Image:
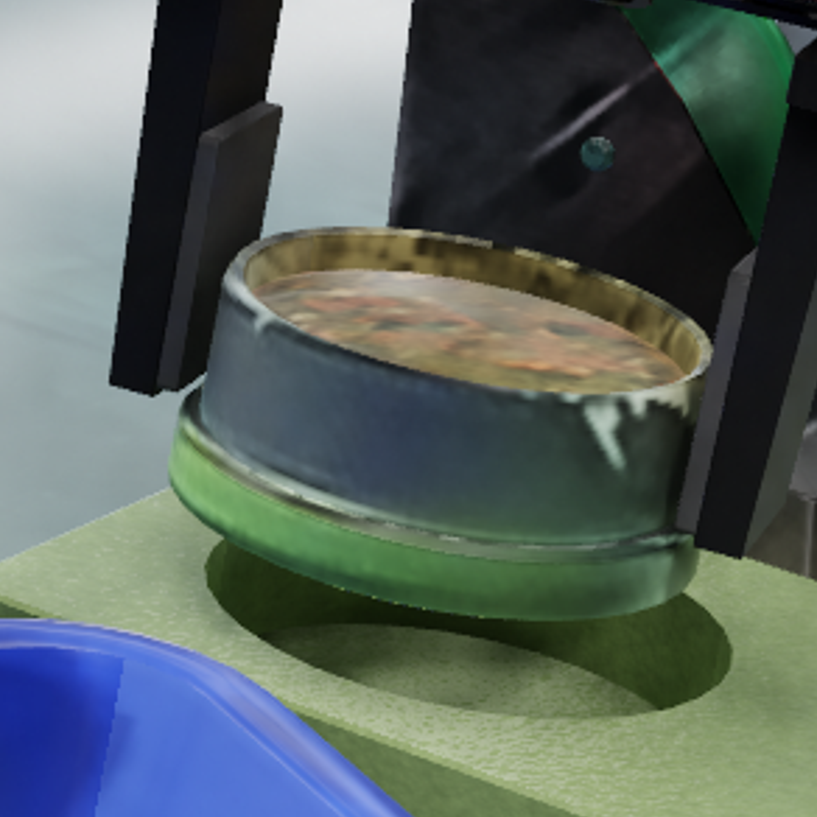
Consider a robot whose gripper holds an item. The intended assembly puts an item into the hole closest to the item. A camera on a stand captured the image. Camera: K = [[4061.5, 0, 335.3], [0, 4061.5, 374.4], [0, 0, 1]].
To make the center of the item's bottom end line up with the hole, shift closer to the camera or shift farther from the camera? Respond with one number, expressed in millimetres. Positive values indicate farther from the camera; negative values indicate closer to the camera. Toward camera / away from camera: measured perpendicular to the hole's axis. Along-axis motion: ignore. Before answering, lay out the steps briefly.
Lower end at (431, 519), hole at (469, 607)
Gap along the axis ≈ 13.8 mm
Pushed straight in, it lands at (415, 611)
Its miss has a component of 14.0 px closer to the camera
Scale that way ≈ 2.57 px/mm
Offset = 14.0 / 2.57 = 5.4 mm
=> 5.4

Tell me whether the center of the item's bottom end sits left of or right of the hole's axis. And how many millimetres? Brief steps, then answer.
Lower end at (431, 519), hole at (469, 607)
Gap along the axis ≈ 13.8 mm
Pushed straight in, it lands at (415, 611)
Its miss has a component of 52.2 px left
Scale that way ≈ 7.2 px/mm
Offset = 52.2 / 7.2 = 7.2 mm
=> 7.2 mm left

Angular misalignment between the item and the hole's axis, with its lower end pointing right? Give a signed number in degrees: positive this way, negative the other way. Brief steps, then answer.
Lower end at (431, 519)
30 mm back along its center line: (471, 314)
If it were straight, that would be at (468, 313)
The difference has a component of 3.5 px right
At about 7.41 px/mm, that's 3.5 / 7.41 = 0.5 mm
Its rear end leans asin(0.5 / 30) = 1° that way, so its lower end points left
=> -1
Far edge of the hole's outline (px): (483, 518)
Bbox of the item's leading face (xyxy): [165, 421, 695, 628]
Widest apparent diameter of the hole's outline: 533 px
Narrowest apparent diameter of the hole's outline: 191 px
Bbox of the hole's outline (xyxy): [206, 507, 732, 718]
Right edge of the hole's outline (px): (733, 655)
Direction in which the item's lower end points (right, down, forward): [-0.17, 0.93, 0.31]
